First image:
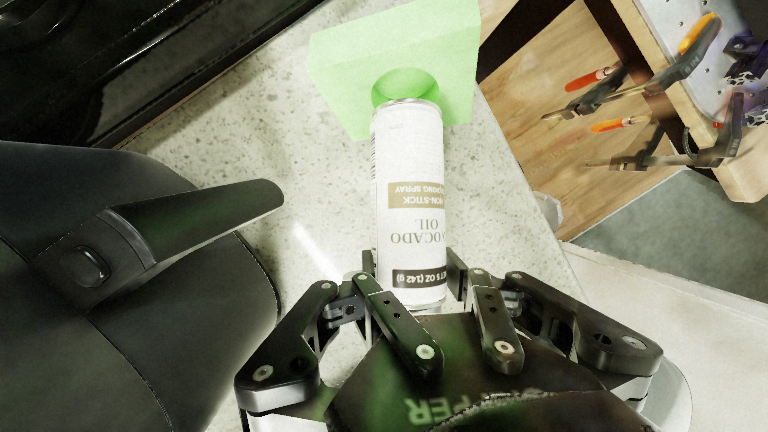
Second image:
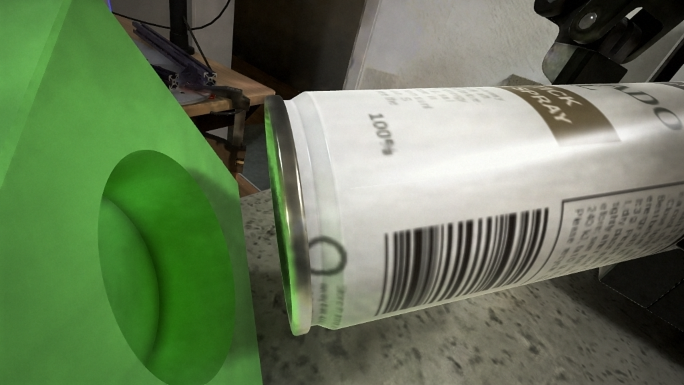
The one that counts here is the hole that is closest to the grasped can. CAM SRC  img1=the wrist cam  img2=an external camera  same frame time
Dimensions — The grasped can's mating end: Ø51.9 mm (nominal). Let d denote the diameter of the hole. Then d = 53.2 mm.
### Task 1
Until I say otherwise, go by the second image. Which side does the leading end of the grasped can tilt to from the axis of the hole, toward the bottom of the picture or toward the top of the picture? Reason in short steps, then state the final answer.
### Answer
Leading end at [276, 214]
50 mm back along its center line: [466, 189]
If it were straight, that would be at [482, 152]
The difference has a component of 32.2 px toward the bottom of the picture
At about 3.99 px/mm, that's 32.2 / 3.99 = 8.1 mm
Its back end leans asin(8.1 / 50) = 9° that way, so its leading end points toward the top of the picture
Final answer: up
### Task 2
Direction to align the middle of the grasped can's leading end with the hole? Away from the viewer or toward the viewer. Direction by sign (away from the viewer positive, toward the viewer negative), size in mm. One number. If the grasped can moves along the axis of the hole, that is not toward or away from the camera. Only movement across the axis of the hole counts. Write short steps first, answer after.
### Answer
The second image: leading end at [276, 214], hole at [188, 259]
The first image: leading end at [405, 117], hole at [404, 98]
Let g be the gap along the axis, d the offset away from the second image's camera, and s the offset downward in the second image
s ≈ -4.1 mm
In the second image it looks 19.1 mm out along the axis: 0.9 g + 0.43 d + 0.01 s = 19.1
In the first image it looks 0.3 mm across the axis (right is positive): 0.62 d - 0.78 s = 0.3
Solving: g = 23.5 mm, d = -4.7 mm
Final answer: 4.7
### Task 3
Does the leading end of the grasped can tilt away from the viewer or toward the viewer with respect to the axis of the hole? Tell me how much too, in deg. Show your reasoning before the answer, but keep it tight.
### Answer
If it were straight, the grasped can would be seen about 81° from end-on
It's seen about 92° from end-on
Its back end leans 92 - 81 = 11° away from the viewer, so its leading end points toward the viewer
Final answer: toward, 11°
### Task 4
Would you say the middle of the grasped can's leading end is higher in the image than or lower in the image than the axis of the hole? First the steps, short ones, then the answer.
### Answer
Leading end at [276, 214], hole at [188, 259]
Gap along the axis ≈ 23.4 mm
Pushed straight in, it lands at [173, 244]
Its miss has a component of 18.2 px toward the top of the picture
Scale that way ≈ 4.4 px/mm
Offset = 18.2 / 4.4 = 4.1 mm
Final answer: higher
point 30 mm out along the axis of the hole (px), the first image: [405, 130]
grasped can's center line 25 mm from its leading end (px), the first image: [406, 150]
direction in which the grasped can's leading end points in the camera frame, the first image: [-0.02, -1.00, 0.04]
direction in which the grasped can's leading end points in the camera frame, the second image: [-0.96, 0.11, -0.26]
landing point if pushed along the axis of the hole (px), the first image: [404, 91]
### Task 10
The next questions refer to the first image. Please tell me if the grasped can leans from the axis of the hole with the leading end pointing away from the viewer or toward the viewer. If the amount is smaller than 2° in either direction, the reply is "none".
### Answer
toward
